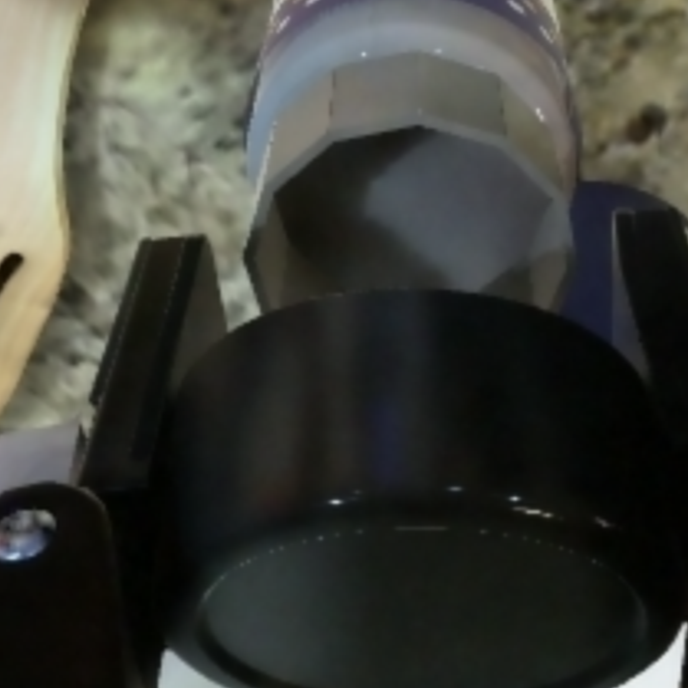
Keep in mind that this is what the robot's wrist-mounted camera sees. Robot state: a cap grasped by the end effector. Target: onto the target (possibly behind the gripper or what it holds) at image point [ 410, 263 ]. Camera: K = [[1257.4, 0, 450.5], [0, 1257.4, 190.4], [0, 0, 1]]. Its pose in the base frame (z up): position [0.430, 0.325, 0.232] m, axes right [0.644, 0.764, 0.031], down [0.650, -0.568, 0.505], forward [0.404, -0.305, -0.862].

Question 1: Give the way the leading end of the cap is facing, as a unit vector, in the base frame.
[-0.23, 0.17, -0.96]
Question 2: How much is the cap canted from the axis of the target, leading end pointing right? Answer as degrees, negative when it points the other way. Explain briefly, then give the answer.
Leading end at (412, 422)
20 mm back along its center line: (418, 624)
If it were straight, that would be at (413, 584)
The difference has a component of 4.6 px right
At about 12.03 px/mm, that's 4.6 / 12.03 = 0.4 mm
Its rear end leans asin(0.4 / 20) = 1° that way, so its leading end points left
Answer: -1
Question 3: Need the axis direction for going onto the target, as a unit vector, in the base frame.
[0.00, 0.00, -1.00]
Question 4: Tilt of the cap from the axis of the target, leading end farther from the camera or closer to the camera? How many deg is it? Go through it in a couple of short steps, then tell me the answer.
If it were straight, the cap would be seen about 41° from end-on
It's seen about 58° from end-on
Its rear end leans 58 - 41 = 17° farther from the camera, so its leading end points closer to the camera
Answer: 17 degrees closer
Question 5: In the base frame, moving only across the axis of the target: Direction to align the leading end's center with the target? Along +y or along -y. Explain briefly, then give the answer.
Move right ≈ -0.1 mm, along [0.65, 0.76, 0.00]
Move farther from the camera ≈ 2.3 mm, along [0.76, -0.65, 0.00]
y: -0.1 × 0.76 + 2.3 × -0.65 = -1.6 mm
Answer: -y
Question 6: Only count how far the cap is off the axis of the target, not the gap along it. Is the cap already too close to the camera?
Yes
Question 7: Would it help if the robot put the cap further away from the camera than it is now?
Yes
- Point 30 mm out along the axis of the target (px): (412, 435)
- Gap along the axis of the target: 30.7 mm
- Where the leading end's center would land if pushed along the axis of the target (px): (411, 247)
